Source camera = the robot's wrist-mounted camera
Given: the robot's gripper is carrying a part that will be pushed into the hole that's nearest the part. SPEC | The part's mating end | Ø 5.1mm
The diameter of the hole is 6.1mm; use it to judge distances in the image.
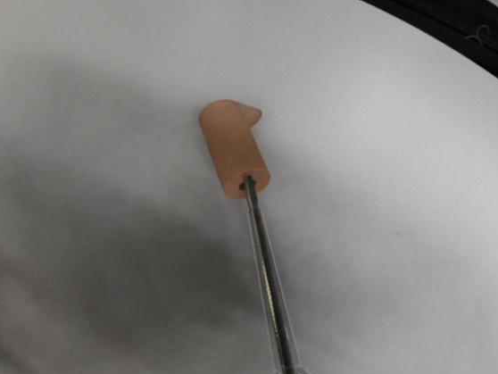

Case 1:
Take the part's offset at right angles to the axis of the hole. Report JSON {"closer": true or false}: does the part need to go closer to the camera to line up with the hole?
{"closer": false}
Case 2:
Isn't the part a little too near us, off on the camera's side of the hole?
Yes
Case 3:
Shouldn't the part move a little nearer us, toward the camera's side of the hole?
No
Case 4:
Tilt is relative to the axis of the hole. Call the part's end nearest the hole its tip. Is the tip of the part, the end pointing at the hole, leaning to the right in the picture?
Yes
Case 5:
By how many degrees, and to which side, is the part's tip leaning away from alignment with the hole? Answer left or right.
7 degrees, right
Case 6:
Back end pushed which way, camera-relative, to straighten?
Away from the camera.
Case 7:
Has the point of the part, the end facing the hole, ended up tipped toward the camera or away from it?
Away from it
